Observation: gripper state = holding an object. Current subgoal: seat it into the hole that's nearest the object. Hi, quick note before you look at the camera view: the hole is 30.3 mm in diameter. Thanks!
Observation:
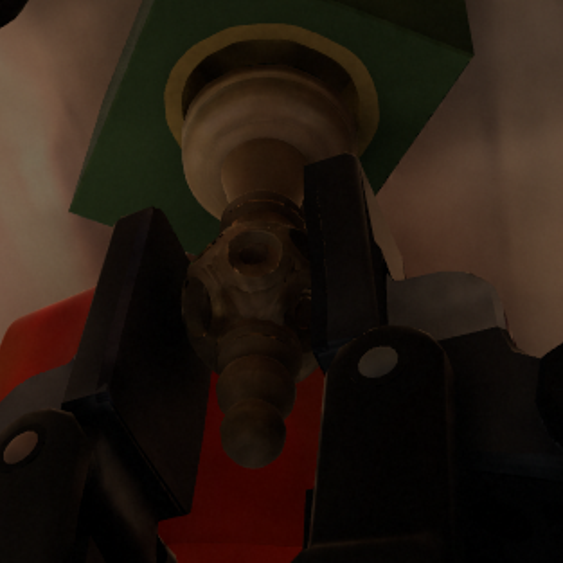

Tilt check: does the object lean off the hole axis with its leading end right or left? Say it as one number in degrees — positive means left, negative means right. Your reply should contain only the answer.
1

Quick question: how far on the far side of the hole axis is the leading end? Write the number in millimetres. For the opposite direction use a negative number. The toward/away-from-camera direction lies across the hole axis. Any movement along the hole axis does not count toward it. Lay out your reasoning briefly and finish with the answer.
Leading end at [269, 138], hole at [270, 112]
Gap along the axis ≈ 3.4 mm
Pushed straight in, it lands at [270, 125]
Its miss has a component of 13.4 px farther from the camera
Scale that way ≈ 4.57 px/mm
Offset = 13.4 / 4.57 = 2.9 mm
Answer: 2.9

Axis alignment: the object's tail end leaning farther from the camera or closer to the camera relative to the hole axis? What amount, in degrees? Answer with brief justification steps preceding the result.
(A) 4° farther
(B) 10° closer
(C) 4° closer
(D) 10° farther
If it were straight, the object would be seen about 40° from end-on
It's seen about 30° from end-on
Its tail end leans 40 - 30 = 10° closer to the camera, so its leading end points farther from the camera
Answer: B
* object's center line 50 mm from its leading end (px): [254, 338]
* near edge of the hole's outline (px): [277, 37]
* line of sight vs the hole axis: 39°
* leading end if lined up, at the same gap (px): [269, 124]
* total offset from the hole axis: 2.9 mm
